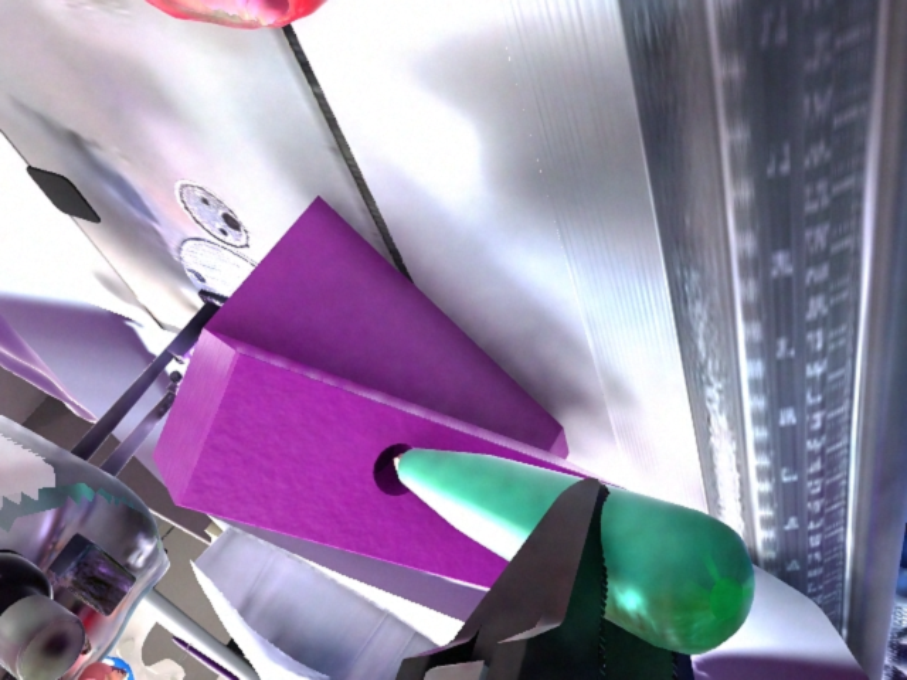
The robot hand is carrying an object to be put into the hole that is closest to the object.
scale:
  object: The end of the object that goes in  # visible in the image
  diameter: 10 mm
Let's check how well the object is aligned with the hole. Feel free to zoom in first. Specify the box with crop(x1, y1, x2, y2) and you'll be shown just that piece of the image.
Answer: crop(320, 380, 500, 560)
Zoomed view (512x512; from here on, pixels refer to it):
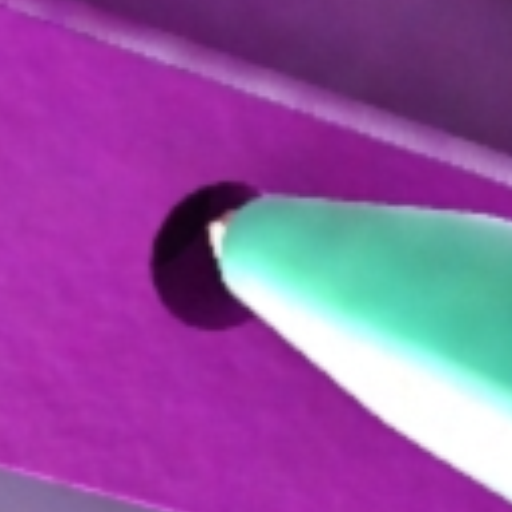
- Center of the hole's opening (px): [222, 256]
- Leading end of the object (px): [215, 228]
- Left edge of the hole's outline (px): [150, 265]
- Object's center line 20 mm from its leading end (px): [338, 279]
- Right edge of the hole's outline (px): [293, 247]
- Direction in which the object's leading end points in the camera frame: [-0.47, -0.06, 0.88]
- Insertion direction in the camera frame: [-0.41, -0.13, 0.90]
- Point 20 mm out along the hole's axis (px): [327, 331]
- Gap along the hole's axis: 2.3 mm
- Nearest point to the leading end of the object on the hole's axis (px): [233, 264]
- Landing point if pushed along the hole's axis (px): [205, 220]
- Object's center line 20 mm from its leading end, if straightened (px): [321, 301]

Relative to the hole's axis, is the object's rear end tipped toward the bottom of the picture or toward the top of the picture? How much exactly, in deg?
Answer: 4 deg up

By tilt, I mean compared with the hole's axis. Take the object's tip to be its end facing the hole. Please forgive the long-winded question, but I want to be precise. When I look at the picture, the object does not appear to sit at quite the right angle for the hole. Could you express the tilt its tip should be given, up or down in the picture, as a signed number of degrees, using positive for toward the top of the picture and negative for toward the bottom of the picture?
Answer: +4°

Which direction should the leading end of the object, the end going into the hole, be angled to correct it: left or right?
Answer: right

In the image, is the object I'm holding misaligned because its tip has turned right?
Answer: No

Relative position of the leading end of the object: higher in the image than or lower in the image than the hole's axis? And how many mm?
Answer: 3.0 mm higher
